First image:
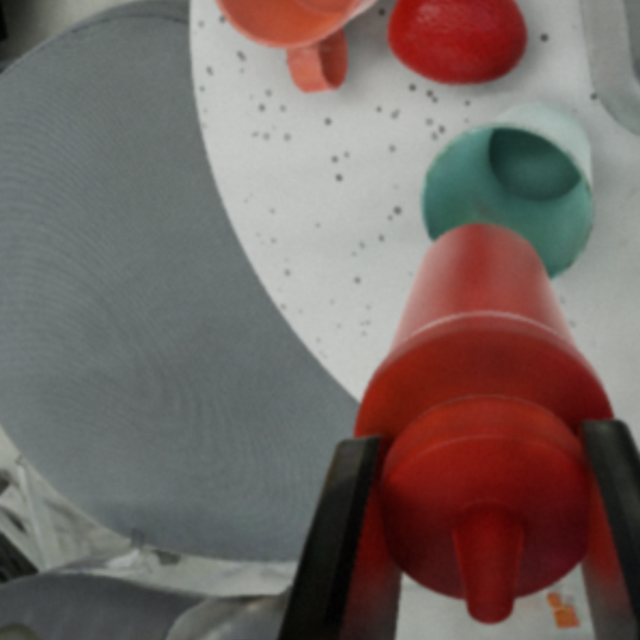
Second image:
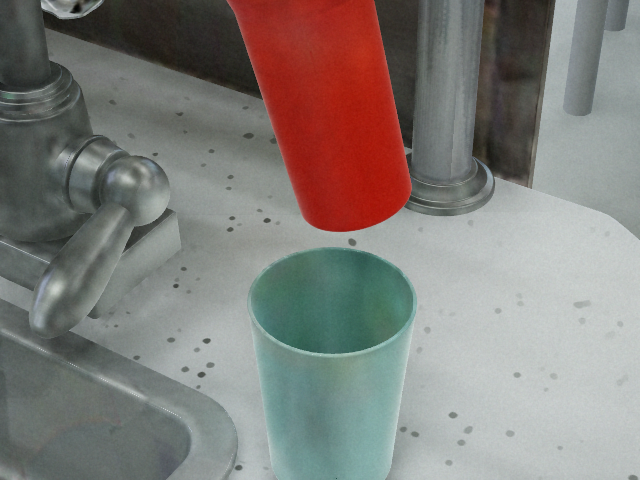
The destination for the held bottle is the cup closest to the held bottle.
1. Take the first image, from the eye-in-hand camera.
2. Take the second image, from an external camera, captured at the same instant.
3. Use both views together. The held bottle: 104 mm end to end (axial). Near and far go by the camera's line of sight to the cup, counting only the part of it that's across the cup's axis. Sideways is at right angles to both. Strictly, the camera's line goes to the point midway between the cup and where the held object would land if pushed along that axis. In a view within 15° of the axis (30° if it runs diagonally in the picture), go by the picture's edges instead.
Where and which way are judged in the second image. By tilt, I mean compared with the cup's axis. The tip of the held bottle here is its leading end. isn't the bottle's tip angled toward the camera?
yes
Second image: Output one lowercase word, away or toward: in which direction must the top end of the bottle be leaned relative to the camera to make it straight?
toward
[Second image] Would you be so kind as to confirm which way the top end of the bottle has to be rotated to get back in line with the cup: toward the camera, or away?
Toward
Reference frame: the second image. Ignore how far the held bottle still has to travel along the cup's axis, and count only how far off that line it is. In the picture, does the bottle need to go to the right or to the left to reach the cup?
It needs to go to the left.
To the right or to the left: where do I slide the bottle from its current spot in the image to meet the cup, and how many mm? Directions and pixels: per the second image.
To the left, 7 mm
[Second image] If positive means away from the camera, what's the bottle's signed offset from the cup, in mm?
+7 mm
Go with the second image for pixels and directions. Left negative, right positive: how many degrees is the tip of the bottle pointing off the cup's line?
14°
